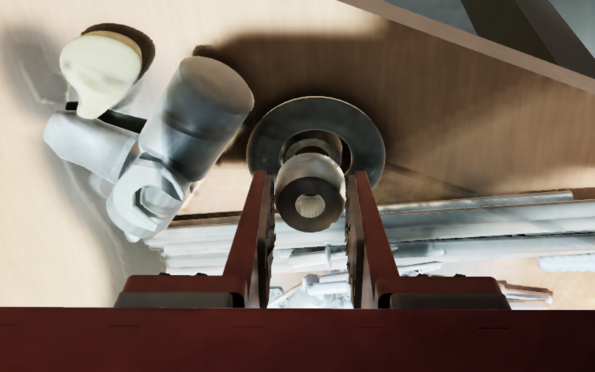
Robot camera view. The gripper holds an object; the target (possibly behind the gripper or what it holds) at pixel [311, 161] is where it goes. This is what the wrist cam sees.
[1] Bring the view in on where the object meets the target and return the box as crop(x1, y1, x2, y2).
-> crop(240, 90, 430, 280)
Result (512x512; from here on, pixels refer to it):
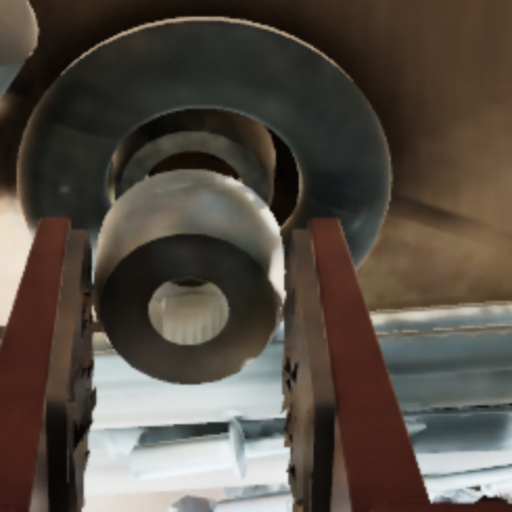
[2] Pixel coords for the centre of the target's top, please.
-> (192, 194)
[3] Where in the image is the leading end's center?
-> (189, 252)
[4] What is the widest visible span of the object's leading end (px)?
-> 185
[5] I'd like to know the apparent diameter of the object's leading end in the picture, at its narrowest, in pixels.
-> 161
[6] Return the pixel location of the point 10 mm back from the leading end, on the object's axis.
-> (189, 293)
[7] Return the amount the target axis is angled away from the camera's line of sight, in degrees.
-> 34
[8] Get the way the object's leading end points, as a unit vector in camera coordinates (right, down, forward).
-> [0.03, -0.49, 0.87]
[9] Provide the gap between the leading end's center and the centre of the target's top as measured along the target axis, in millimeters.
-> 26
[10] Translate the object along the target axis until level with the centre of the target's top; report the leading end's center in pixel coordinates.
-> (193, 138)
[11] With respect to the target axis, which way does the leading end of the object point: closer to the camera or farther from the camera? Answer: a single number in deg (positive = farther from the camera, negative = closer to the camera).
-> 7
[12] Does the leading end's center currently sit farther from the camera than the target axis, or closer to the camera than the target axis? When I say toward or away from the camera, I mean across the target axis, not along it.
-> Closer
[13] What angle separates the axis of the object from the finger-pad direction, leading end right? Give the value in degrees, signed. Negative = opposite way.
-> 1
